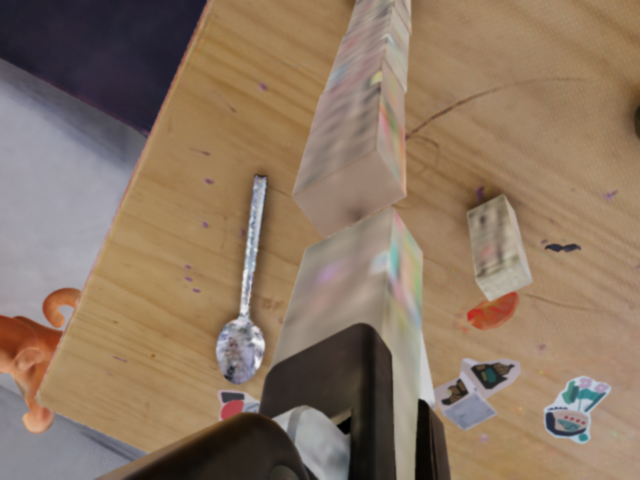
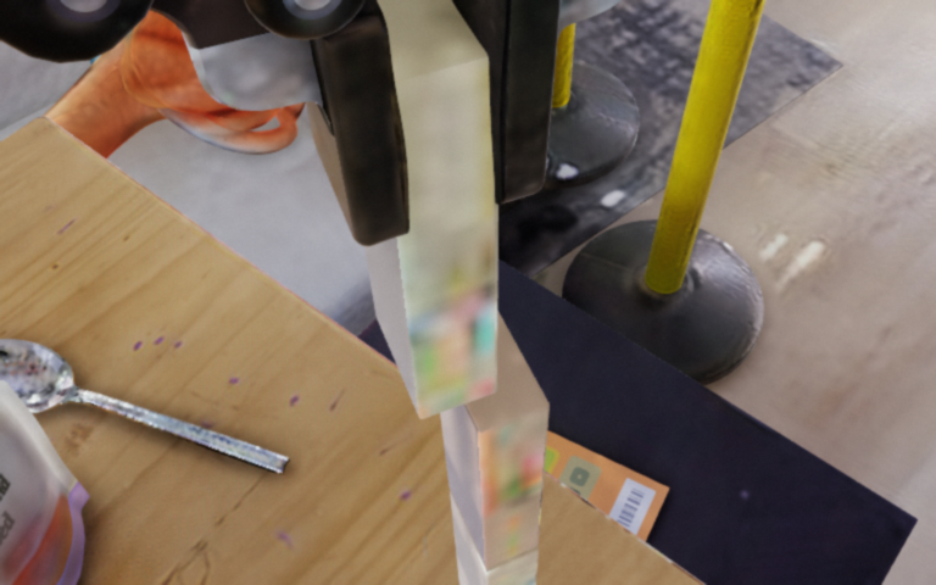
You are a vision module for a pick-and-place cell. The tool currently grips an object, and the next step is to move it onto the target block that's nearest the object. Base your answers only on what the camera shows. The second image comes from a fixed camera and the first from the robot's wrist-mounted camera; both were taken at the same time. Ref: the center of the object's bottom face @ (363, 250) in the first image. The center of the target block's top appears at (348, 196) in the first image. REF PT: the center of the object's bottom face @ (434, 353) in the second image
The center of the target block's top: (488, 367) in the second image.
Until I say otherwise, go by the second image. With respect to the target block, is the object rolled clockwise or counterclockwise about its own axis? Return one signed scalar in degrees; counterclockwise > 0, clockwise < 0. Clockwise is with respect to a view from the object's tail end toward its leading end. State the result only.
-1
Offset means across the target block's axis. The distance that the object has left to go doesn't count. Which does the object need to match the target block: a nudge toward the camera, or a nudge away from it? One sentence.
It needs a nudge away from the camera.
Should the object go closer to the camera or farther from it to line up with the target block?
Farther
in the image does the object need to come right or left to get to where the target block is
right
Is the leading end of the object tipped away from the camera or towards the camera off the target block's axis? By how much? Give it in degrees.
1° towards
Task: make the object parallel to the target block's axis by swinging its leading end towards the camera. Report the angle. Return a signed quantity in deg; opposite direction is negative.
-1
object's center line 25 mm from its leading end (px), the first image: (354, 313)
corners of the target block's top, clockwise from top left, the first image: (289, 196), (375, 148), (407, 197), (323, 241)
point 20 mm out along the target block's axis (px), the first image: (341, 238)
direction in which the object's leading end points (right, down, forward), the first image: [0.13, -0.52, 0.85]
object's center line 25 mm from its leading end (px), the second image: (427, 269)
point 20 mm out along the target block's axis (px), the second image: (487, 309)
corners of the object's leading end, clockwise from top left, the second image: (375, 316), (448, 291), (498, 393), (420, 421)
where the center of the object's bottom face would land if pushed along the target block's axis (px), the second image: (437, 381)
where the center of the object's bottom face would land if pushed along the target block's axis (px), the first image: (365, 229)
